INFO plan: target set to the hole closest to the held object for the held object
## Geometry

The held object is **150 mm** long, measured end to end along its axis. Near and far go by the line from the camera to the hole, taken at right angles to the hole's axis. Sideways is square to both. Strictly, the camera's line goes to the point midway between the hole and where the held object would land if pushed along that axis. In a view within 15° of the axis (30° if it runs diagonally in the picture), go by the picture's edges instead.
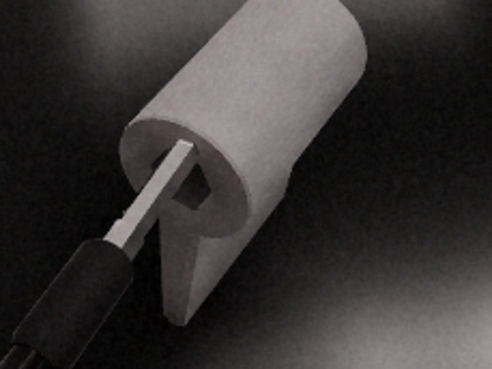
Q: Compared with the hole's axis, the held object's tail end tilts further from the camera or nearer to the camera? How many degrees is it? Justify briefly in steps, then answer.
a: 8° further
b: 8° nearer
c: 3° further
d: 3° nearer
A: If it were straight, the held object would be seen about 53° from end-on
It's seen about 50° from end-on
Its tail end leans 53 - 50 = 3° nearer to the camera, so its leading end points further from the camera
Final answer: d
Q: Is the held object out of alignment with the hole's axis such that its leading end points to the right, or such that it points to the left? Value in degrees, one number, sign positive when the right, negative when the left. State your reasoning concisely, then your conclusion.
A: Leading end at (189, 146)
30 mm back along its center line: (60, 318)
If it were straight, that would be at (43, 311)
The difference has a component of 18.0 px to the right
At about 9.24 px/mm, that's 18.0 / 9.24 = 1.9 mm
Its tail end leans asin(1.9 / 30) = 4° that way, so its leading end points to the left
Final answer: -4
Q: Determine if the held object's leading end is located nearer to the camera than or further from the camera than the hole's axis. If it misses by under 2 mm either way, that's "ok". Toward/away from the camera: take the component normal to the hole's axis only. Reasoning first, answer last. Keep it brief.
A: Leading end at (189, 146), hole at (181, 180)
Gap along the axis ≈ 0.5 mm
Pushed straight in, it lands at (191, 144)
Its miss has a component of 34.1 px nearer to the camera
Scale that way ≈ 4.57 px/mm
Offset = 34.1 / 4.57 = 7.5 mm
Final answer: nearer
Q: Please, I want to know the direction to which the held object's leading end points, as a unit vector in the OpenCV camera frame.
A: [0.52, -0.65, 0.55]
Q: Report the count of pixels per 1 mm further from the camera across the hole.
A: 4.3
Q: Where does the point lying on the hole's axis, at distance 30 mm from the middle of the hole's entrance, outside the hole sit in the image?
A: (42, 339)
